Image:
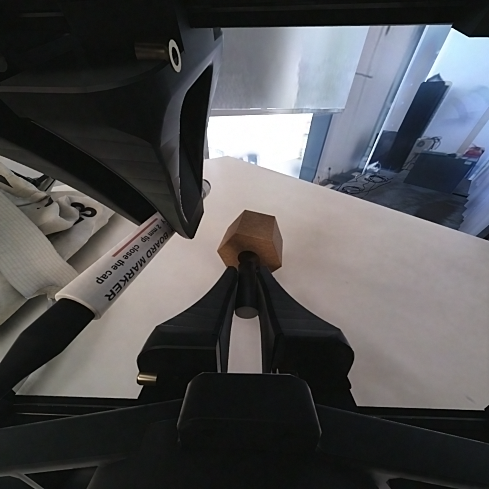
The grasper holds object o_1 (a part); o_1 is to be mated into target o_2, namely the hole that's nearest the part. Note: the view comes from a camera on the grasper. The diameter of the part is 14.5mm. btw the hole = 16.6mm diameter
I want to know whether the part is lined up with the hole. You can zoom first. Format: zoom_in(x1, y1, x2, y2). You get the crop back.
zoom_in(190, 240, 290, 340)
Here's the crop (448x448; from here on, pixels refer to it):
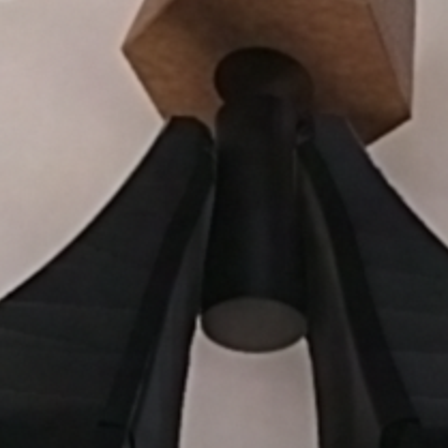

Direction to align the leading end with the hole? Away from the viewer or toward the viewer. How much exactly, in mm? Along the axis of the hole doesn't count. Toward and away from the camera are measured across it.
5.5 mm toward

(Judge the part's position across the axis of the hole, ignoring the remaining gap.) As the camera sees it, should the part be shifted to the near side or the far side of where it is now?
the near side

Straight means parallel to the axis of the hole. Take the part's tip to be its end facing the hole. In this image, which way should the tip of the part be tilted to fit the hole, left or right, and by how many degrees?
Right, 9 degrees
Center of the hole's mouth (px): (263, 86)
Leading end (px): (258, 123)
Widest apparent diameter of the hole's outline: 103 px
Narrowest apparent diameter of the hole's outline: 73 px
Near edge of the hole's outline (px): (272, 48)
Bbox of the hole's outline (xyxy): [213, 46, 314, 122]
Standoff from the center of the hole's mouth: 3.1 mm
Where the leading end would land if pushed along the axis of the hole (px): (261, 109)
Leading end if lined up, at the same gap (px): (260, 99)
